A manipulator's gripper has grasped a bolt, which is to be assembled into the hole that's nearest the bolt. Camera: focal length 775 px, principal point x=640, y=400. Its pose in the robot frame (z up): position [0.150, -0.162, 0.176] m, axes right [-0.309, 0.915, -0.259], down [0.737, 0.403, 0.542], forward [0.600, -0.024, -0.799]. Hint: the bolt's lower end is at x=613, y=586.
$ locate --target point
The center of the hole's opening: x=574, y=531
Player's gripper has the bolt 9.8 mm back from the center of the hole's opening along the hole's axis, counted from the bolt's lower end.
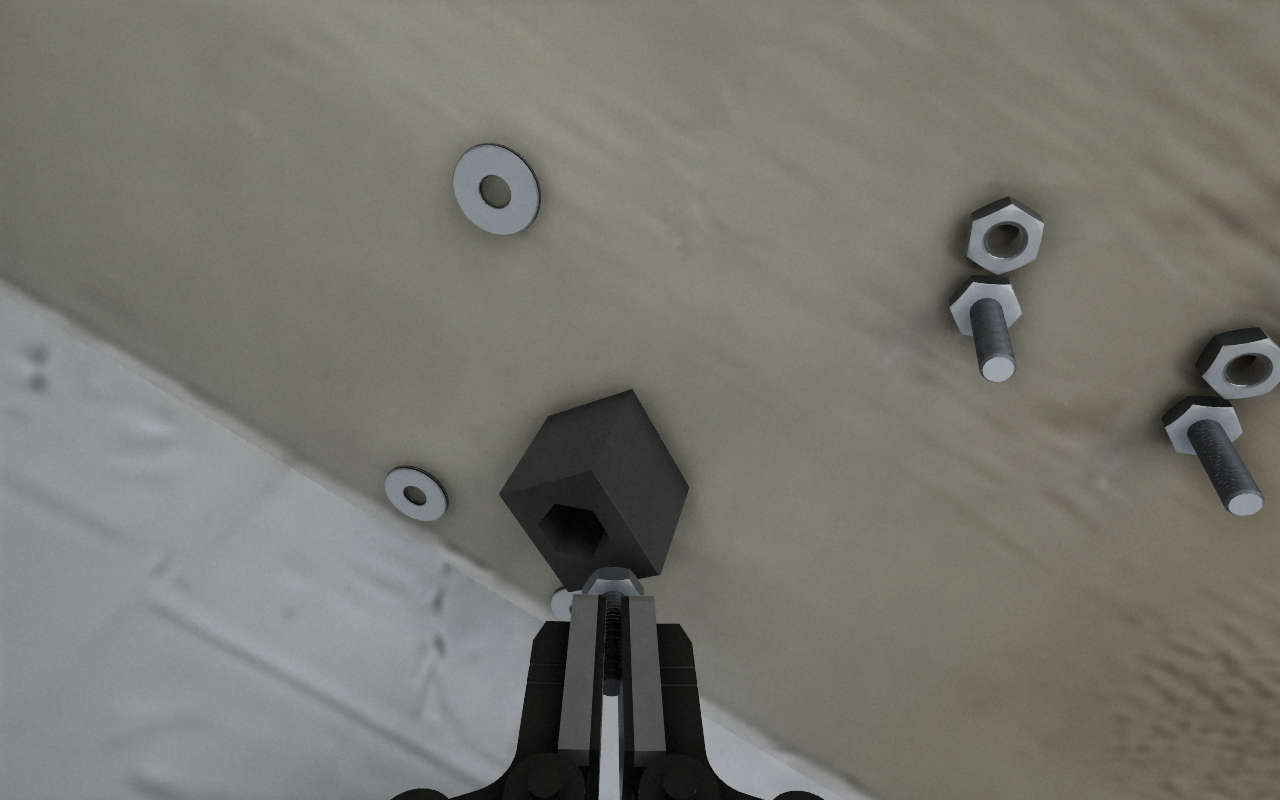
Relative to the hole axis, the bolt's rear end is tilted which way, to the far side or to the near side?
near side
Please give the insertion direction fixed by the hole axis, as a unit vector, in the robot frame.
[0.00, 0.00, -1.00]
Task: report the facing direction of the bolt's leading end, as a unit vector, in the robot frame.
[0.15, -0.24, -0.96]
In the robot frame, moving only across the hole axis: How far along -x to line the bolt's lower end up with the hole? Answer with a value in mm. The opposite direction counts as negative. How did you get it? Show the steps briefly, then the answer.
Move right ≈ -12.9 mm, along [0.00, 1.00, 0.00]
Move to the far side ≈ -0.3 mm, along [1.00, 0.00, 0.00]
x: -12.9 × 0.0 + -0.3 × 1.0 = -0.3 mm
Answer: 0.3
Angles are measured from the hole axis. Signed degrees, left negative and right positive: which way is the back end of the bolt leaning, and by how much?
+14°
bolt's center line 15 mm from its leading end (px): x=612, y=640
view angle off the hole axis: 48°
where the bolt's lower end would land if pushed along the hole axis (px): x=625, y=555
